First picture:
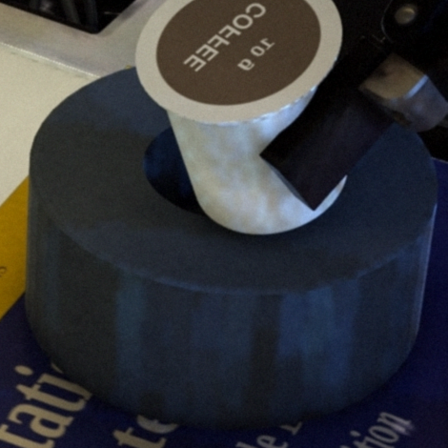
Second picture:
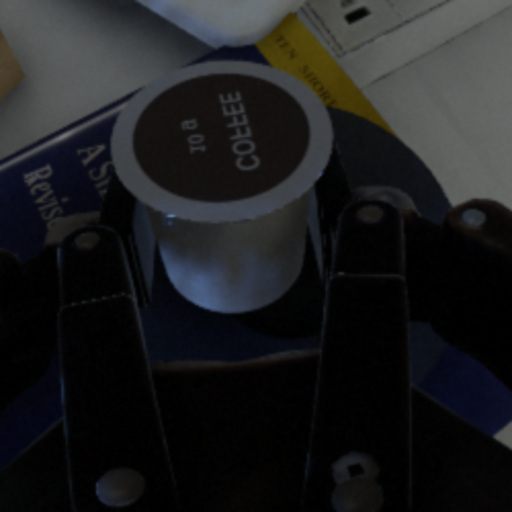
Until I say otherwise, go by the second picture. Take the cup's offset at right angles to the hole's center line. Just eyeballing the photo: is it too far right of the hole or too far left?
It's too far left.
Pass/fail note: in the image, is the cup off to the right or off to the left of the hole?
Off to the left
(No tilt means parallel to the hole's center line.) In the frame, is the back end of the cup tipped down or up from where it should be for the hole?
up
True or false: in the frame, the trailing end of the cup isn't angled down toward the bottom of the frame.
True
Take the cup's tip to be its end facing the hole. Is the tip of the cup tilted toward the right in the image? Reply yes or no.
yes
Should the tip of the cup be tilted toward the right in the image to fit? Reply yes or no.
no
